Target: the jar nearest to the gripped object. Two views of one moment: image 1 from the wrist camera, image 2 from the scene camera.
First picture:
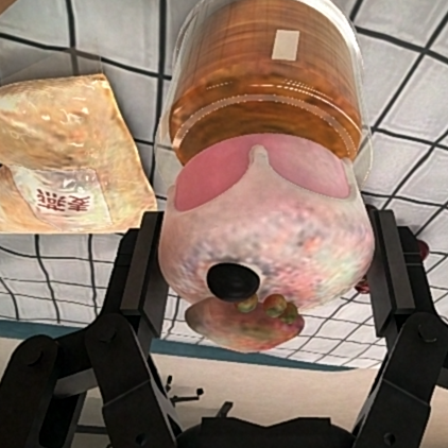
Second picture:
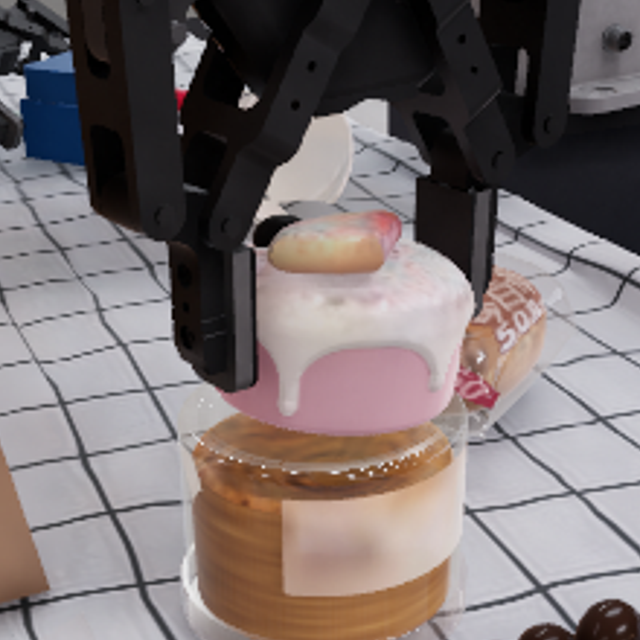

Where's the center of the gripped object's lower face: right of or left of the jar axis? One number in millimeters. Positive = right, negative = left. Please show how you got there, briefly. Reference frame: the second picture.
Leading end at (332, 390), jar at (320, 407)
Gap along the axis ≈ 6.5 mm
Pushed straight on, it lands at (332, 411)
Its miss has a component of 12.1 px right
Scale that way ≈ 3.59 px/mm
Offset = 12.1 / 3.59 = 3.4 mm
Final answer: 3.4
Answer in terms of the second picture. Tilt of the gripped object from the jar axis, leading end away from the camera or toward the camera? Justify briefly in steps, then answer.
If it were straight, the gripped object would be seen about 65° from end-on
It's seen about 68° from end-on
Its back end leans 68 - 65 = 3° away from the camera, so its leading end points toward the camera
Final answer: Toward
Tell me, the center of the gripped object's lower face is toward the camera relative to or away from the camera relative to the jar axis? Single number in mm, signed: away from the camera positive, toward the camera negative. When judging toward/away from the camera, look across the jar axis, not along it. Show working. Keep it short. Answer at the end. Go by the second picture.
The second picture: leading end at (332, 390), jar at (320, 407)
The first picture: leading end at (265, 192), jar at (263, 171)
Let g be the gap along the axis, d the offset away from the second picture's camera, and s the offset to the right in the second picture
s ≈ 3.4 mm
In the second picture it looks 4.5 mm out along the axis: 0.9 g + 0.44 d = 4.5
In the first picture it looks 7.7 mm out along the axis: 0.73 g - 0.56 d + 0.38 s = 7.7
Solving: g = 6.5 mm, d = -3.0 mm
Final answer: -3.0
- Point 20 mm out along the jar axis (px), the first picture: (261, 214)
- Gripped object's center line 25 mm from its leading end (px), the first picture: (270, 249)
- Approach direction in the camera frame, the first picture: [0.03, -0.80, 0.61]
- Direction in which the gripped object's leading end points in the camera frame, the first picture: [-0.07, -0.80, 0.59]
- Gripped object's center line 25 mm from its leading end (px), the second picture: (339, 304)
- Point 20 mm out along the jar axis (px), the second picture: (319, 341)
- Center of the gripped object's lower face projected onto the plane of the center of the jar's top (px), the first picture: (266, 179)
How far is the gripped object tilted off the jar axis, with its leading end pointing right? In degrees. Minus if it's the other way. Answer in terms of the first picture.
-6
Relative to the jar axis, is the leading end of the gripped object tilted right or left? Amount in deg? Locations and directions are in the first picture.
Left, 6°
